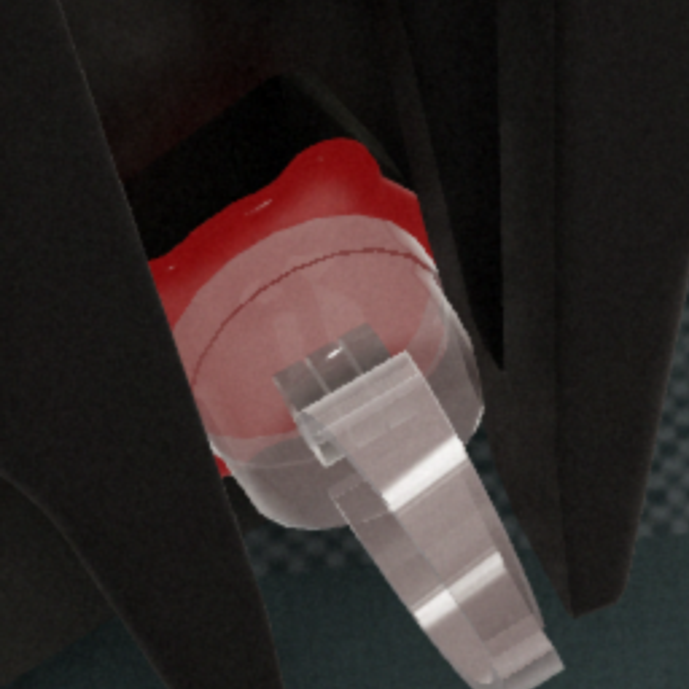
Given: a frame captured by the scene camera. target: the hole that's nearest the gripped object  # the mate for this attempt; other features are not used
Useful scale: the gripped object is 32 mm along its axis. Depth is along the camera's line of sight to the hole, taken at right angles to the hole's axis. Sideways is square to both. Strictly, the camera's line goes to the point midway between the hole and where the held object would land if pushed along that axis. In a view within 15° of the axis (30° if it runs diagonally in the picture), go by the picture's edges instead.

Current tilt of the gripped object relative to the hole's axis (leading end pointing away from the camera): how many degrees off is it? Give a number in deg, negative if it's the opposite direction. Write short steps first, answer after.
Leading end at (273, 295)
30 mm back along its center line: (503, 630)
If it were straight, that would be at (503, 518)
The difference has a component of 90.8 px away from the camera
At about 13.94 px/mm, that's 90.8 / 13.94 = 6.5 mm
Its rear end leans asin(6.5 / 30) = 13° that way, so its leading end points towards the camera
Final answer: -13
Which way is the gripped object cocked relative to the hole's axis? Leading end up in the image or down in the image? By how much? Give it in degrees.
8 degrees up
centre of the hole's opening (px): (254, 271)
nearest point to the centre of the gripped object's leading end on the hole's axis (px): (277, 293)
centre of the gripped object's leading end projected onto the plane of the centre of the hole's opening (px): (250, 273)
